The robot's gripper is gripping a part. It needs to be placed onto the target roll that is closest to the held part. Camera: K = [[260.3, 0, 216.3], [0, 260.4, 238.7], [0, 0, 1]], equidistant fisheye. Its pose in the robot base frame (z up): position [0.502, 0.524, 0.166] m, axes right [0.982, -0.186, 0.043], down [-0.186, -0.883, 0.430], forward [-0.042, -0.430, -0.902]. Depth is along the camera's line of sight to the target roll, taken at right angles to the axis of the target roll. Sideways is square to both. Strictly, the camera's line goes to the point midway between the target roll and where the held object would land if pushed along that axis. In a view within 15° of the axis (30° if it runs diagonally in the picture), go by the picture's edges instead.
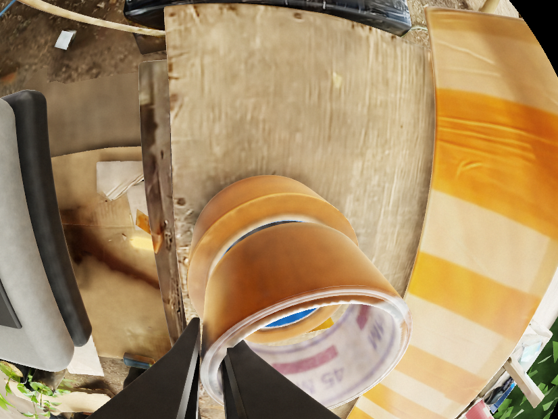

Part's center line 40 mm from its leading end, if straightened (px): (313, 359)
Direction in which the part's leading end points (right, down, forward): [0.04, -0.47, 0.88]
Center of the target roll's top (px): (279, 282)
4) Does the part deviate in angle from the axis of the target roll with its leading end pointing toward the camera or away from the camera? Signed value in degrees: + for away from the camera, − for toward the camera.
-0.1
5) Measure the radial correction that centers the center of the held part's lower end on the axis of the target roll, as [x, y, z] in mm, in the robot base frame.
[-1.0, -1.4, 0.0]
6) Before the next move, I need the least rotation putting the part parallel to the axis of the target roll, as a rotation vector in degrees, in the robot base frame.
[-1, 5, 0]
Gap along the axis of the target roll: 18.3 mm
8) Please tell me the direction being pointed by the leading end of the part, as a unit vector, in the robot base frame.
[0.08, 0.03, -1.00]
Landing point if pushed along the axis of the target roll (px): (280, 280)
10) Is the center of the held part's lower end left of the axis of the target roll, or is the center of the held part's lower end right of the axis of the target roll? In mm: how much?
Right, 1.3 mm
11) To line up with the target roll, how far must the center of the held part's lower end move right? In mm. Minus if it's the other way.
-1.3
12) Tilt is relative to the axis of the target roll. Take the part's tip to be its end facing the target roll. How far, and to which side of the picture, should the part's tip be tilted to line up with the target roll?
5.1° to the left
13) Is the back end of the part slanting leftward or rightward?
It slants leftward.
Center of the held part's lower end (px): (289, 300)
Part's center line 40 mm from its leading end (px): (305, 362)
